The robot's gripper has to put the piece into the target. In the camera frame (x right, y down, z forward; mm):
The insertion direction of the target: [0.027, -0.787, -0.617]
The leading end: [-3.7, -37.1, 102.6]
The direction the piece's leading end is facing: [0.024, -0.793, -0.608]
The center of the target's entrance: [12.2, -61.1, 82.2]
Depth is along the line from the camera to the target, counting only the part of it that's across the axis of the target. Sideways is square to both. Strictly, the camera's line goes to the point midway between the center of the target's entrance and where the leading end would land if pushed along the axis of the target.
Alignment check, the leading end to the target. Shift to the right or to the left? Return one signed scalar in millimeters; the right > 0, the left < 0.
15.0
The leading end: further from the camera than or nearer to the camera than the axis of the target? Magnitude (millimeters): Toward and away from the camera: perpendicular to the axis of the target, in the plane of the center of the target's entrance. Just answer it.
Further, 0.5 mm
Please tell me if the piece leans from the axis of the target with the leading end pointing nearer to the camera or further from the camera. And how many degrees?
Further, 1°
